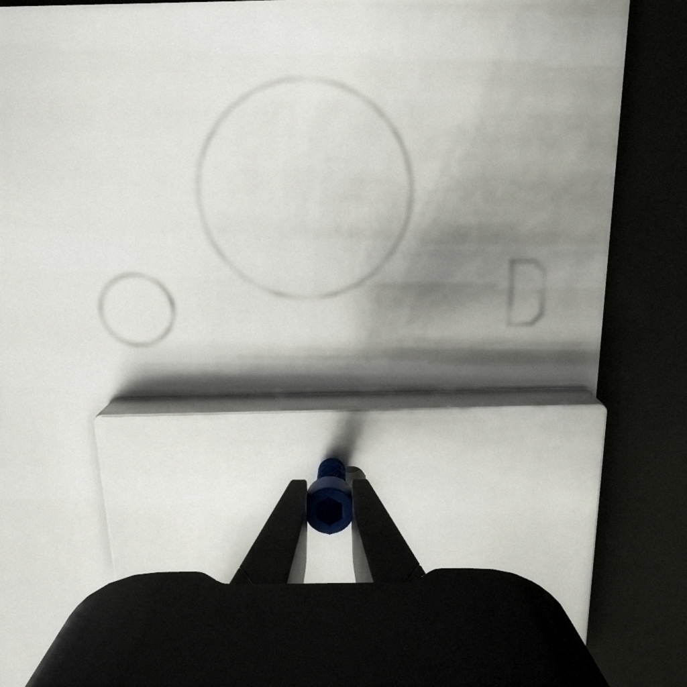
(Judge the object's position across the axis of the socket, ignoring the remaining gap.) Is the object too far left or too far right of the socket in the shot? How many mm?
Left, 6 mm

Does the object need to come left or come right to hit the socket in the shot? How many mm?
Right, 6 mm

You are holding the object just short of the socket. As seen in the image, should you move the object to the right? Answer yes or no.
Yes

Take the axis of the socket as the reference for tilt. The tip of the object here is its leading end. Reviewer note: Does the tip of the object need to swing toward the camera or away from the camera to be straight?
The tip needs to swing 5.2° toward the camera.

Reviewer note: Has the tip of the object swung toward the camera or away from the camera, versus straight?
The tip has swung 5.2° away from the camera.

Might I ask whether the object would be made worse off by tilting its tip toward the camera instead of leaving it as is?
No

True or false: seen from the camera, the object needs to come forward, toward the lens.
False

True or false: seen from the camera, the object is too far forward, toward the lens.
True
